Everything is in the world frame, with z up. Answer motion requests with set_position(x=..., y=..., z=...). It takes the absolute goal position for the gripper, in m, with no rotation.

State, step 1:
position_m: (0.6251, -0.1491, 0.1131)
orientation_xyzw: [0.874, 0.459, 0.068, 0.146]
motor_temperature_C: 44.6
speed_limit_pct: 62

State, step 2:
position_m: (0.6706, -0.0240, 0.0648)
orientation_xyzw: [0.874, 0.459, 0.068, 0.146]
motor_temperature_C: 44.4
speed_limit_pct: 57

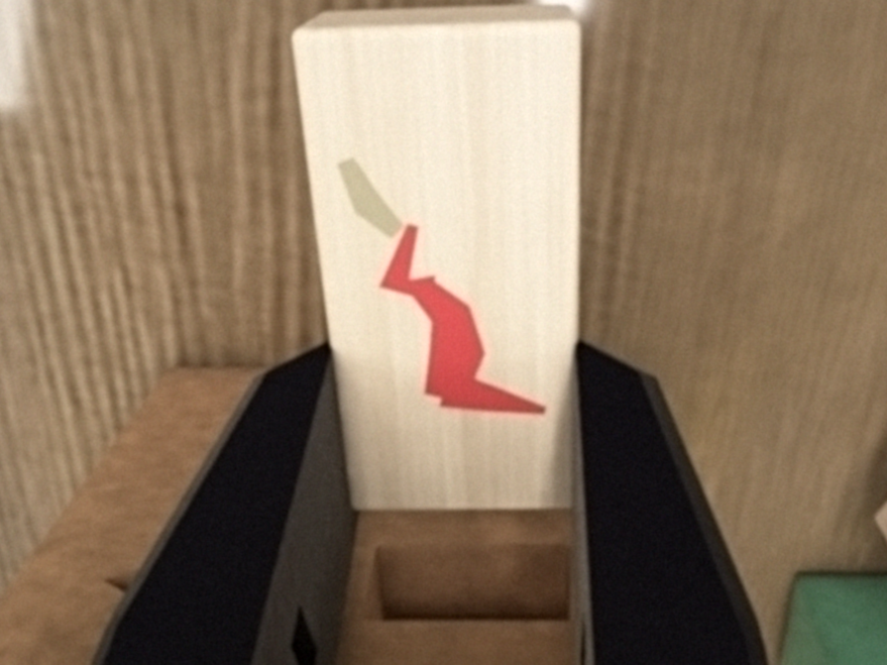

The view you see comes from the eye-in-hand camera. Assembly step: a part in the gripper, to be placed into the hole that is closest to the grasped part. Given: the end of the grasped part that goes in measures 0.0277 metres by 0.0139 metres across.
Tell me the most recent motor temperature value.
44.4 C
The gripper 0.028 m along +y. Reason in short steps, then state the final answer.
Now at (0.6706, -0.0240, 0.0648)
Move by (0.0000, 0.0280, 0.0000)
x: 0.6706 + 0.0000 = 0.6706
y: -0.0240 + 0.0280 = 0.0040
z: 0.0648 + 0.0000 = 0.0648
=> set_position(x=0.6706, y=0.0040, z=0.0648)
